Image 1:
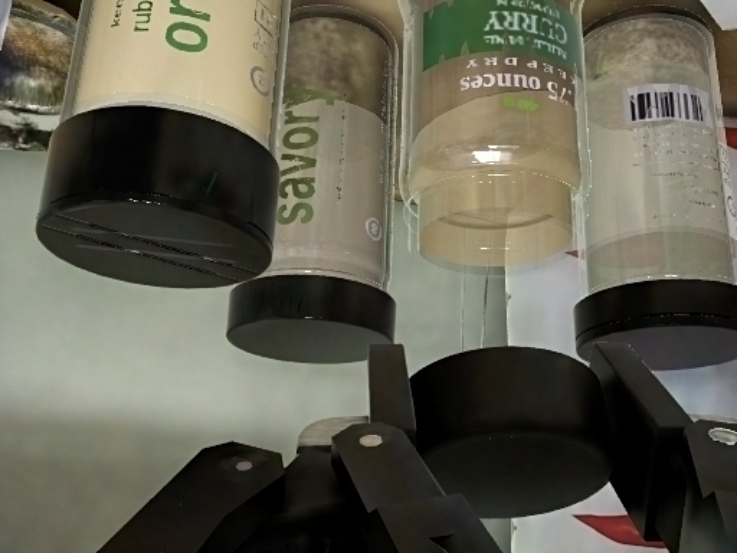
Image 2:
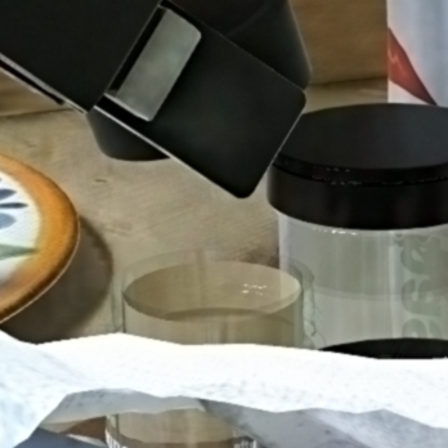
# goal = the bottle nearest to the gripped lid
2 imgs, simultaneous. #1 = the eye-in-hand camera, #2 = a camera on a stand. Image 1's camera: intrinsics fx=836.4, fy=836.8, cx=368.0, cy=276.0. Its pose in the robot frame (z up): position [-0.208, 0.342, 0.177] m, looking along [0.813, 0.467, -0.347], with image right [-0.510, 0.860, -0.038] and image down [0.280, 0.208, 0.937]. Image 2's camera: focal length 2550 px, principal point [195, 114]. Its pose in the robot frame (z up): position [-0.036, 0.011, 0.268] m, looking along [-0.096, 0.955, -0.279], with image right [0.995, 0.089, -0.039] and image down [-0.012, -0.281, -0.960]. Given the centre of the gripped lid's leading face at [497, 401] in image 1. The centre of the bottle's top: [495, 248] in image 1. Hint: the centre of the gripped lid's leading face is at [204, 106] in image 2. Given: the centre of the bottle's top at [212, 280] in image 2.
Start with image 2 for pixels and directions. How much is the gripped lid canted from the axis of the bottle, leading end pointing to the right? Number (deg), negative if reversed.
17.1
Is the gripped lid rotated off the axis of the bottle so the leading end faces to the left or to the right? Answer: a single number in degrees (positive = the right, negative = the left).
17.1
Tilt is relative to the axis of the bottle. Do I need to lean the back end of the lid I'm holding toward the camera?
No.
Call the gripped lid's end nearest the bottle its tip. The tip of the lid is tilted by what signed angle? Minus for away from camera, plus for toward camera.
-5.7°
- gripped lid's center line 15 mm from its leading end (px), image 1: [505, 470]
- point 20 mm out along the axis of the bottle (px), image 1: [496, 338]
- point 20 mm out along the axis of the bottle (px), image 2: [207, 176]
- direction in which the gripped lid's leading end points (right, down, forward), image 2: [0.33, 0.87, 0.36]
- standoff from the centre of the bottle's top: 33.1 mm
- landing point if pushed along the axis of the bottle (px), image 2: [211, 281]
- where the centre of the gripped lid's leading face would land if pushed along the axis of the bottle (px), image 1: [495, 247]
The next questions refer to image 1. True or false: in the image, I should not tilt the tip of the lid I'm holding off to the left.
True
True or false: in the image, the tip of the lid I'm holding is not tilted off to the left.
False
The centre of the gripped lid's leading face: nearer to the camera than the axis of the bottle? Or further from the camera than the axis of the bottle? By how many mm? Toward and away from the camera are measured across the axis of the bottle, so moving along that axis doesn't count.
nearer, 0.2 mm
